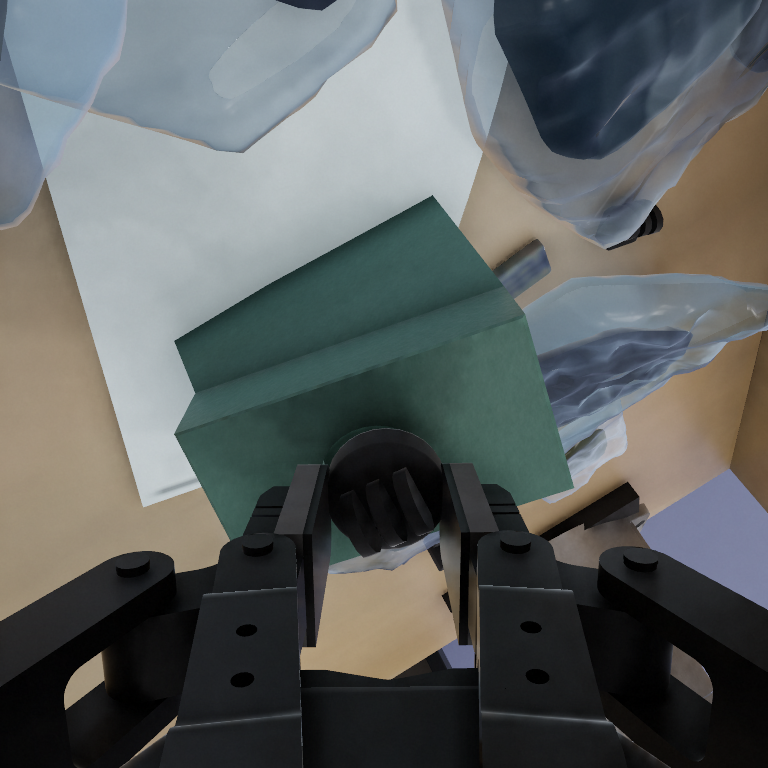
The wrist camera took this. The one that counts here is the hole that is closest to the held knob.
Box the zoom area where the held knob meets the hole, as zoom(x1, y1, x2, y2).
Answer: zoom(280, 340, 500, 560)
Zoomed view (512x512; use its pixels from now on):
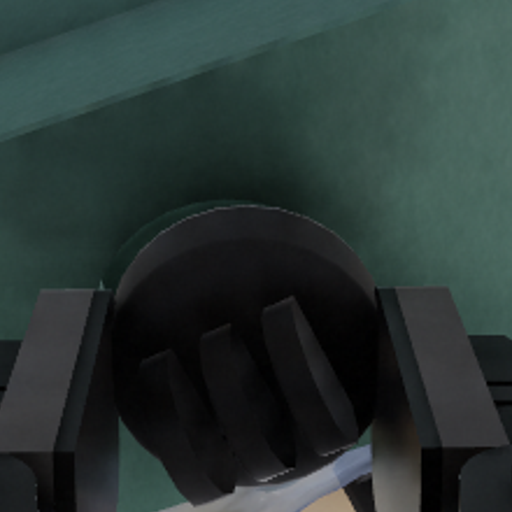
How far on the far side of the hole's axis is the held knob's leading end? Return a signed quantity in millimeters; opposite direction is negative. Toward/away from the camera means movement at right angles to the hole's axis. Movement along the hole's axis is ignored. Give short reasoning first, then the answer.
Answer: Leading end at [246, 324], hole at [226, 317]
Gap along the axis ≈ 10.6 mm
Pushed straight in, it lands at [242, 273]
Its miss has a component of 42.8 px nearer to the camera
Scale that way ≈ 8.32 px/mm
Offset = 42.8 / 8.32 = 5.1 mm
=> -5.1
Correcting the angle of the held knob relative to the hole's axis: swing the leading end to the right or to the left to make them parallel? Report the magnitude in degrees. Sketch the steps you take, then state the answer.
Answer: Leading end at [246, 324]
20 mm back along its center line: [249, 440]
If it were straight, that would be at [256, 441]
The difference has a component of 6.8 px to the left
At about 11.42 px/mm, that's 6.8 / 11.42 = 0.6 mm
Its back end leans asin(0.6 / 20) = 2° that way, so its leading end points to the right
=> 2 degrees left
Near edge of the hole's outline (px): [217, 199]
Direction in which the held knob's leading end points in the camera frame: [-0.01, -0.38, 0.92]
